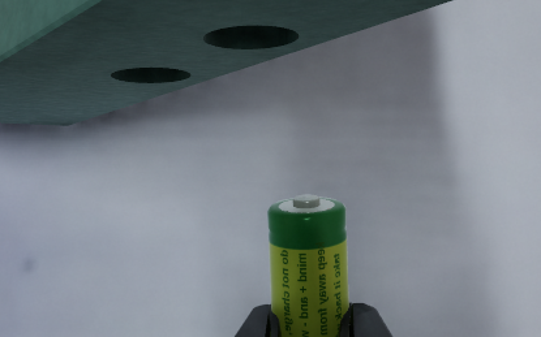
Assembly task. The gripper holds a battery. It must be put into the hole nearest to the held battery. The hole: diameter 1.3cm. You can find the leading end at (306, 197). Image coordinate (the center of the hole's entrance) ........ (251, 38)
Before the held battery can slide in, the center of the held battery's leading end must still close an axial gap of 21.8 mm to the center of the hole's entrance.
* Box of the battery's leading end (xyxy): [267, 188, 345, 207]
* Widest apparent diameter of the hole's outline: 96 px
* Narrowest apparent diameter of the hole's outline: 24 px
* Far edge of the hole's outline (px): (253, 49)
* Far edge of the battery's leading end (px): (304, 188)
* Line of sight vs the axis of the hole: 76 degrees
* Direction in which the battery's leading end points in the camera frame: [-0.03, -1.00, -0.07]
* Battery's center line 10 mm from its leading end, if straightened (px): (309, 276)
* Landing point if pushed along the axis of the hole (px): (298, 35)
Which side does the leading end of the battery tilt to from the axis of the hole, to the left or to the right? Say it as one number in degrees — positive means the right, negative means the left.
0
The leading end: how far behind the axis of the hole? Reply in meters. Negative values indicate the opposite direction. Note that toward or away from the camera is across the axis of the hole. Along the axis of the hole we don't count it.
-0.0004
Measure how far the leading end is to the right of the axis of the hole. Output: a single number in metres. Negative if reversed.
0.0065
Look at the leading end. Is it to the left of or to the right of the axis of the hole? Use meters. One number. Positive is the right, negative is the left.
0.0065
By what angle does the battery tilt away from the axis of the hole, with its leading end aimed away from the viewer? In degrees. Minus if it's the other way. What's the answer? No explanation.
-15
